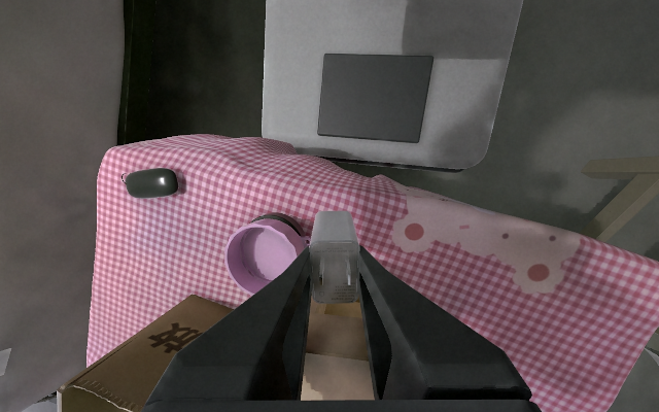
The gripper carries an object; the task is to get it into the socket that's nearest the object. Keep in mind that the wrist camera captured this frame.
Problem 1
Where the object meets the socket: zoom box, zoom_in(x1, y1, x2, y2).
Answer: zoom_in(230, 170, 410, 350)
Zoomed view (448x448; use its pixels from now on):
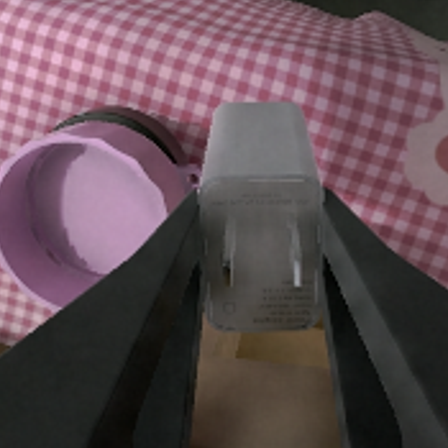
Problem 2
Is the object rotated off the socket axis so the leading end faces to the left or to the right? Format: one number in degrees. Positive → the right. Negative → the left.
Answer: 0.5
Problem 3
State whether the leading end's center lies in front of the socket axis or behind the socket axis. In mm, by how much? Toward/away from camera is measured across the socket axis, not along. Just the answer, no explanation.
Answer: 3 mm in front
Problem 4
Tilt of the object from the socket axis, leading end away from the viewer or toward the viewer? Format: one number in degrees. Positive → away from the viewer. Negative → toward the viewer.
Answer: 9.1
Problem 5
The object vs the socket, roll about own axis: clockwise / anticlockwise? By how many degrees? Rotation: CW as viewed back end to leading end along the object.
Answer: 8.1° anticlockwise
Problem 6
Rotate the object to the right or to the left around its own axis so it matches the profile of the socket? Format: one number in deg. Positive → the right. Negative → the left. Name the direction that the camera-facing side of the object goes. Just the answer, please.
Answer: -8.1
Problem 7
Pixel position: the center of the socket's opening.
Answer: [281, 303]
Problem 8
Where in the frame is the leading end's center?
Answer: [261, 268]
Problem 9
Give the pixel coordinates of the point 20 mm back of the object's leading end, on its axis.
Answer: [260, 203]
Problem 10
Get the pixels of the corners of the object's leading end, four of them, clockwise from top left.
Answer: [223, 222], [297, 221], [313, 331], [212, 333]
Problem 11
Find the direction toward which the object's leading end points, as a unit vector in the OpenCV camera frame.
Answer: [0.02, 0.95, 0.32]
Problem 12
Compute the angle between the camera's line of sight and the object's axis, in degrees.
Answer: 51.2
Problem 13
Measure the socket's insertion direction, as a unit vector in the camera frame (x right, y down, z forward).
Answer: [0.01, 0.99, 0.17]
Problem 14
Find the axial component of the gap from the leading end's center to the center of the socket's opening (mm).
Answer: 12
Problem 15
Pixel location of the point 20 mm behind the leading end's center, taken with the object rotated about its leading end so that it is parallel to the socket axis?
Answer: [261, 198]
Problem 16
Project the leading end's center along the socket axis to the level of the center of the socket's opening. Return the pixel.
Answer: [261, 309]
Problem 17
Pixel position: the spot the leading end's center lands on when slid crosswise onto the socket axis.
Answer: [282, 262]
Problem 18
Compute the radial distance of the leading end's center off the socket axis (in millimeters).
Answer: 6
